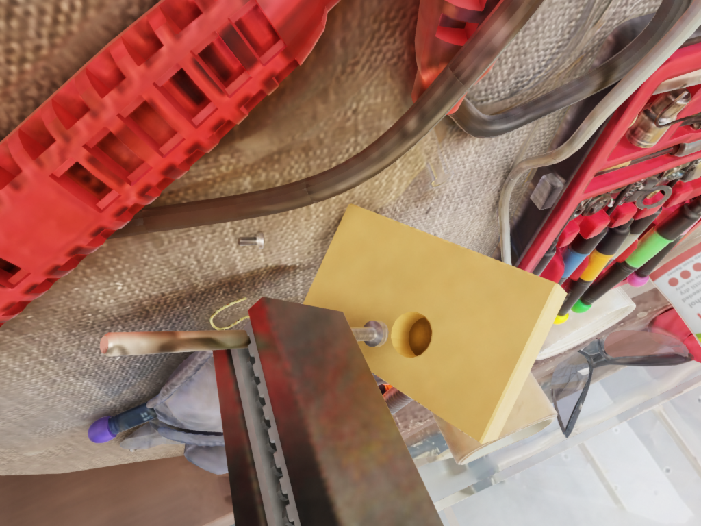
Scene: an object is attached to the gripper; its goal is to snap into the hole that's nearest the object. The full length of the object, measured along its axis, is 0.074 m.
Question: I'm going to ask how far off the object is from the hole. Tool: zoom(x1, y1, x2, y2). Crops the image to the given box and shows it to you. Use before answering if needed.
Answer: zoom(340, 280, 470, 410)
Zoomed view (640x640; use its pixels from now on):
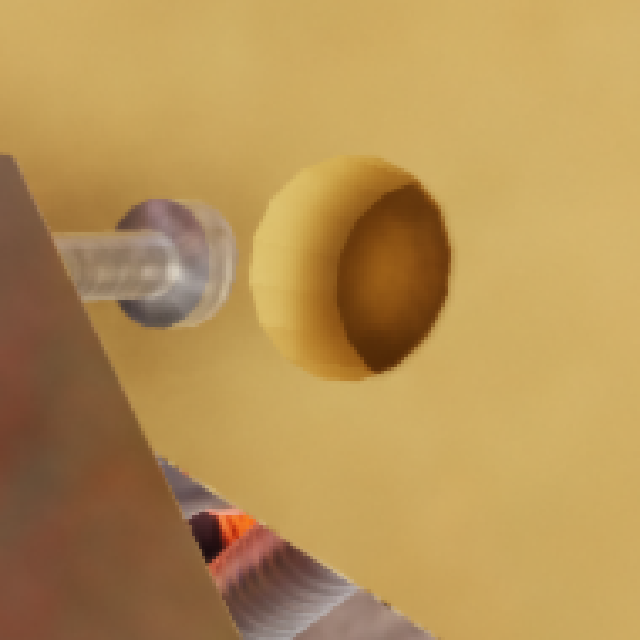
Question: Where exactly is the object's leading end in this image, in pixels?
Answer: (195, 262)
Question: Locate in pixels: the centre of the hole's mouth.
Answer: (349, 267)
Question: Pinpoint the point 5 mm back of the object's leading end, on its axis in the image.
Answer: (143, 264)
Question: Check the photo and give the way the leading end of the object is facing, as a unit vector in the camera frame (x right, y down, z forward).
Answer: [0.62, 0.10, 0.78]
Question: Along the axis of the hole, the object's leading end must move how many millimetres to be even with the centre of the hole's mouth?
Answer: 6.2 mm
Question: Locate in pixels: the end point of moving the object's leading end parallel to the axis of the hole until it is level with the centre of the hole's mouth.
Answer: (246, 272)
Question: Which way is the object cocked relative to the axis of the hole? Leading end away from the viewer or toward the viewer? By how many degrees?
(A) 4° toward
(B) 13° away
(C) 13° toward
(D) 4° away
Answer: A
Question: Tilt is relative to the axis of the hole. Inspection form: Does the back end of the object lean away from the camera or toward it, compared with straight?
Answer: The back end leans 4° away from the camera.
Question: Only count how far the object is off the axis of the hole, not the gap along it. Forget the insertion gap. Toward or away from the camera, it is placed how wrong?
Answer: Too far away from the camera
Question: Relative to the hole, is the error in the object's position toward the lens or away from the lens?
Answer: Away from the lens
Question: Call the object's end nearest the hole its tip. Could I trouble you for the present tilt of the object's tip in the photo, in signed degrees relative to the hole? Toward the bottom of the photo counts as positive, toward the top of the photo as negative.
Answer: -8°
